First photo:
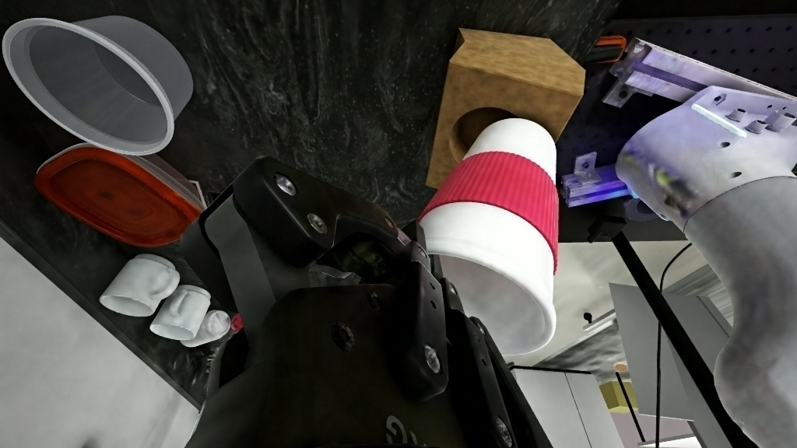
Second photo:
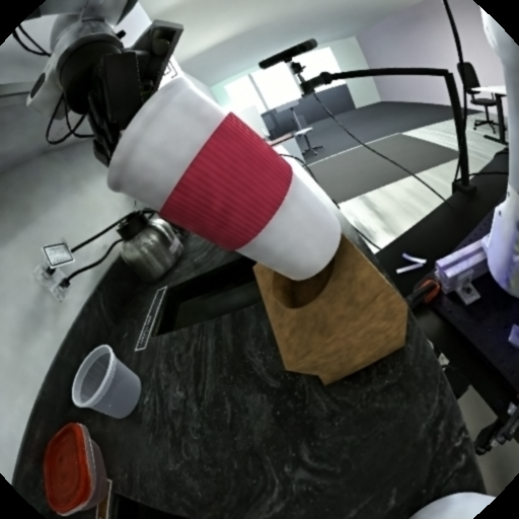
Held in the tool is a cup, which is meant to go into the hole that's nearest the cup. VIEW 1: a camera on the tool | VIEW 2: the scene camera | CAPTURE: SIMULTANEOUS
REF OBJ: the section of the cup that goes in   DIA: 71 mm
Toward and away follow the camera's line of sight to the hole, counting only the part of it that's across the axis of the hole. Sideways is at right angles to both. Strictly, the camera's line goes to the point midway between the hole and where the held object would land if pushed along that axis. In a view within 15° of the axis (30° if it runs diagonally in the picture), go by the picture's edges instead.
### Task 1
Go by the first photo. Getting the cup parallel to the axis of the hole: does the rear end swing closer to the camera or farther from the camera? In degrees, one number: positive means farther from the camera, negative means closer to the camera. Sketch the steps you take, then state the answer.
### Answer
If it were straight, the cup would be seen about 34° from end-on
It's seen about 31° from end-on
Its rear end leans 34 - 31 = 3° closer to the camera, so its leading end points farther from the camera
Answer: +3
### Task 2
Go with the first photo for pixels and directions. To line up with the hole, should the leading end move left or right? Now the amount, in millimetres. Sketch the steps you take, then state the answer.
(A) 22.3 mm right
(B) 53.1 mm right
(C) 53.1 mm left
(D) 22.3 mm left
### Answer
Leading end at [512, 154], hole at [488, 146]
Gap along the axis ≈ 7.7 mm
Pushed straight in, it lands at [514, 149]
Its miss has a component of 25.7 px right
Scale that way ≈ 1.15 px/mm
Offset = 25.7 / 1.15 = 22.3 mm
Answer: D
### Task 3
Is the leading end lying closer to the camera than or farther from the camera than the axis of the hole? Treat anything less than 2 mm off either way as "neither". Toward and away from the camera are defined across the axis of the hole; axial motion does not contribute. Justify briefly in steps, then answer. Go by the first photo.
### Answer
The first photo: leading end at [512, 154], hole at [488, 146]
The second photo: leading end at [310, 246], hole at [300, 270]
Let g be the gap along the axis, d the offset away from the first photo's camera, and s the offset to the right in the first photo
s ≈ 22.4 mm
In the first photo it looks 0.0 mm out along the axis: 0.56 g + 0.83 d - 0.06 s = 0.0
In the second photo it looks 3.9 mm out along the axis: 0.76 g - 0.62 d - 0.19 s = 3.9
Solving: g = 7.8 mm, d = -3.6 mm
Answer: Closer
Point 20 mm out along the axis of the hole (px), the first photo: [482, 158]
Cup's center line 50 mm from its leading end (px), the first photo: [501, 188]
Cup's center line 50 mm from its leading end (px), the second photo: [268, 214]
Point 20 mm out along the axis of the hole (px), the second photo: [285, 260]
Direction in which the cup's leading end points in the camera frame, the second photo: [0.76, 0.46, 0.46]
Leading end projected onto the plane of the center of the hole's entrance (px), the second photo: [315, 250]
